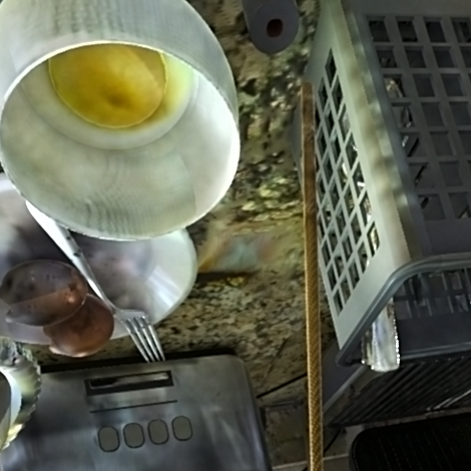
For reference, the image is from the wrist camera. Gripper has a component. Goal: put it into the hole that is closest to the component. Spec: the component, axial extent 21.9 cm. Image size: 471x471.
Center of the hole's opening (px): (274, 28)
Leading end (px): (307, 86)
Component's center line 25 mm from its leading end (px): (308, 138)
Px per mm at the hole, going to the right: 2.6
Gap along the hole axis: 2.07 cm
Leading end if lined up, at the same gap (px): (286, 71)
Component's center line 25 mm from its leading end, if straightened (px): (321, 139)
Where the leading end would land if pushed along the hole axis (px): (295, 44)
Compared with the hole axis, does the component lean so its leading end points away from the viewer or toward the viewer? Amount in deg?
5 degrees away
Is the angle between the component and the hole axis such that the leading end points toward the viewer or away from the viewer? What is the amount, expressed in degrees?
5 degrees away
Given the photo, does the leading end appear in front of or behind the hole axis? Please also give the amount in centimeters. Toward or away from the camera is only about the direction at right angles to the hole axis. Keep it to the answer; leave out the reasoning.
1.03 cm behind
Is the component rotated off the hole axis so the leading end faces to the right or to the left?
Right
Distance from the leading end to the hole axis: 1.22 cm
